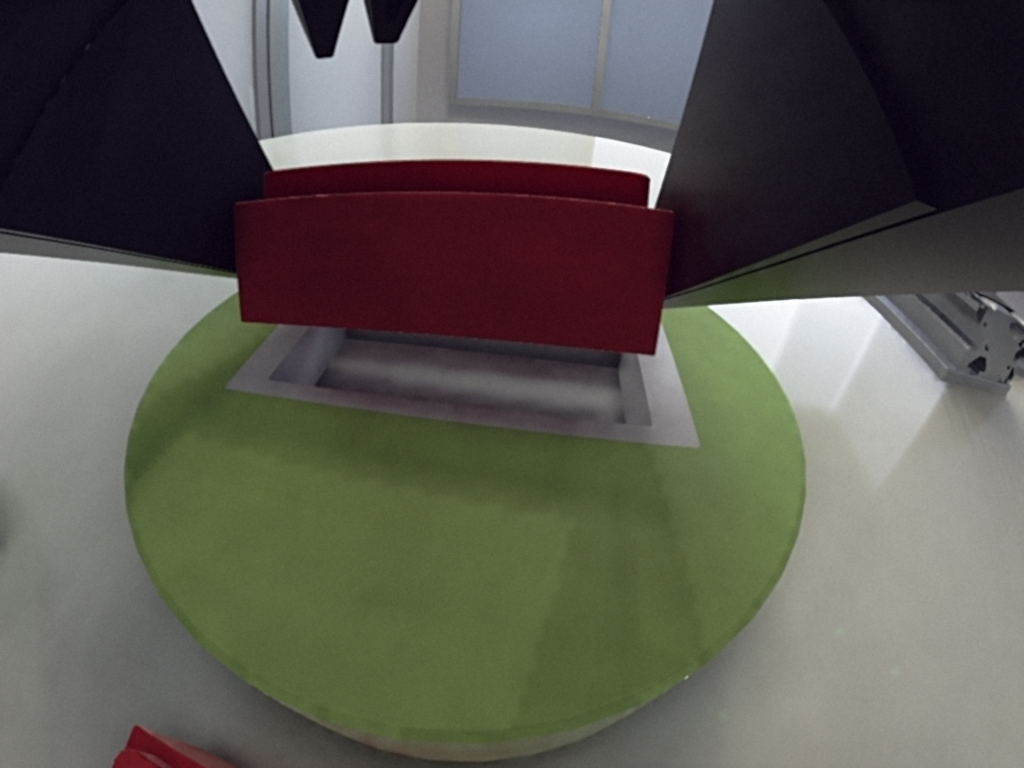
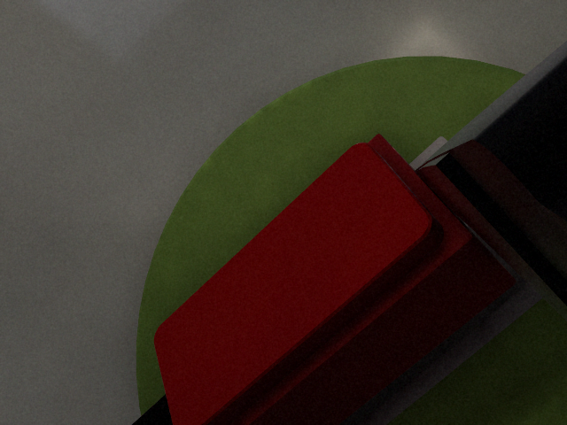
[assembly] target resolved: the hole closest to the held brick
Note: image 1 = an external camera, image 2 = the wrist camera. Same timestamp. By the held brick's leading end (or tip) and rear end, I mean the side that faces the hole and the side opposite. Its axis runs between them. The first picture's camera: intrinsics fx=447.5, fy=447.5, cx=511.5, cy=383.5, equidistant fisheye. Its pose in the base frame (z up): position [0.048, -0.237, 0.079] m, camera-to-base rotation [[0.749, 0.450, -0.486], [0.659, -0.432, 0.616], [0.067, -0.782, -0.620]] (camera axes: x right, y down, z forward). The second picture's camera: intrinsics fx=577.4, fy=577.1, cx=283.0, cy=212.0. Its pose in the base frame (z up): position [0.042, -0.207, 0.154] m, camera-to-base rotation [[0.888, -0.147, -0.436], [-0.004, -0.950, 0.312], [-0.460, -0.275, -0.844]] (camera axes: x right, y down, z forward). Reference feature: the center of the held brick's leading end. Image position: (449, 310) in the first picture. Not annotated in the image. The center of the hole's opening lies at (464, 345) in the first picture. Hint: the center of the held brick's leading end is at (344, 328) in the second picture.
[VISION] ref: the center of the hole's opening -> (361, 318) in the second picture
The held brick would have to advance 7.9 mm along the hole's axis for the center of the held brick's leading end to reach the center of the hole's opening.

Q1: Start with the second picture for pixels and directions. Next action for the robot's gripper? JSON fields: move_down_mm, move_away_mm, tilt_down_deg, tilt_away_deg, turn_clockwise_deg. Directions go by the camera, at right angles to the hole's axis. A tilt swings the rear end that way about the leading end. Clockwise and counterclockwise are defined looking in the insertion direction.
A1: {"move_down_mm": -3.0, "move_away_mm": 0.1, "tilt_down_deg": 8, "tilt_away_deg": -15, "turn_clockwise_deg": -2}
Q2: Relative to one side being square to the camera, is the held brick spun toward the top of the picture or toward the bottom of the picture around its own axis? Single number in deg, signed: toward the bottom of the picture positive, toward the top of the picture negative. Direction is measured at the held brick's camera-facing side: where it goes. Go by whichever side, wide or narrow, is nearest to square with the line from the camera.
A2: 26
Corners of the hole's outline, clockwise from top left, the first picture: (339, 292), (629, 321), (652, 426), (266, 379)
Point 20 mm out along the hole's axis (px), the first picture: (466, 241)
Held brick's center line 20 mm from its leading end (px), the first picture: (453, 192)
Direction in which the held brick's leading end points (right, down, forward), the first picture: [-0.06, 0.93, 0.37]
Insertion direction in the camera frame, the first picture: [-0.07, 0.78, 0.62]
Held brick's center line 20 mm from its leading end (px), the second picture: (285, 294)
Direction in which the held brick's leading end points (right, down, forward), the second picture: [0.61, 0.44, 0.66]
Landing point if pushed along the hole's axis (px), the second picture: (358, 332)
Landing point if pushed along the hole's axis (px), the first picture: (449, 349)
